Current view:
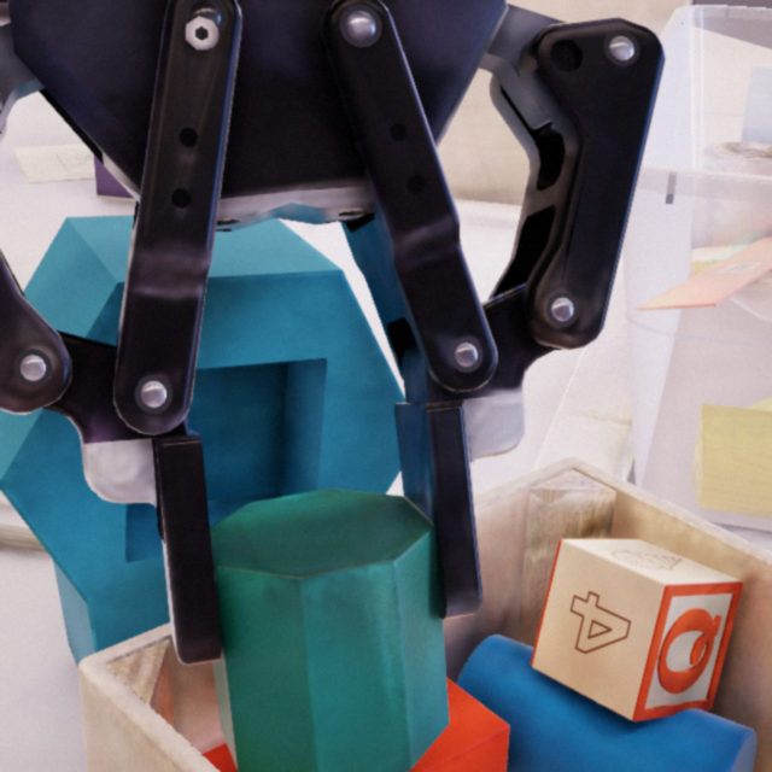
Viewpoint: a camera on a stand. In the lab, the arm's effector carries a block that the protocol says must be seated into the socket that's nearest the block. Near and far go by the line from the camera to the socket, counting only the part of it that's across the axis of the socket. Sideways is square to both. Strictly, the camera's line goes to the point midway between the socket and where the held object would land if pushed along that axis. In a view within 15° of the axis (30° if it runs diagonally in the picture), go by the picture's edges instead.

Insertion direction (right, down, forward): [-0.42, -0.39, 0.82]

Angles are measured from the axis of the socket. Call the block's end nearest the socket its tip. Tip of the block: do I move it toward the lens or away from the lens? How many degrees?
Toward the lens, 12°
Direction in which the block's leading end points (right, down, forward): [-0.31, -0.23, 0.92]

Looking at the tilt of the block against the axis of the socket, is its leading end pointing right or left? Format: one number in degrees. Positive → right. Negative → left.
1

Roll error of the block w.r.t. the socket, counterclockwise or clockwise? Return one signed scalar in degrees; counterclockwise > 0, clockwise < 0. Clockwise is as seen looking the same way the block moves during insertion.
6
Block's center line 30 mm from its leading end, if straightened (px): (362, 679)
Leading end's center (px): (298, 589)

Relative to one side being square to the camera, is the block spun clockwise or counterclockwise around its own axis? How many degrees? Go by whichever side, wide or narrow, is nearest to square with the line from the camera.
Clockwise, 25°
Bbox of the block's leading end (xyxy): [238, 485, 353, 691]

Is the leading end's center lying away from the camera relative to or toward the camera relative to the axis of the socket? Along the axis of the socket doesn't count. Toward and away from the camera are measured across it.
Away

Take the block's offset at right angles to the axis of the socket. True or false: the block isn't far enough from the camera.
False
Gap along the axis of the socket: 40.5 mm
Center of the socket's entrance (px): (226, 460)
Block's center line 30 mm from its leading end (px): (341, 655)
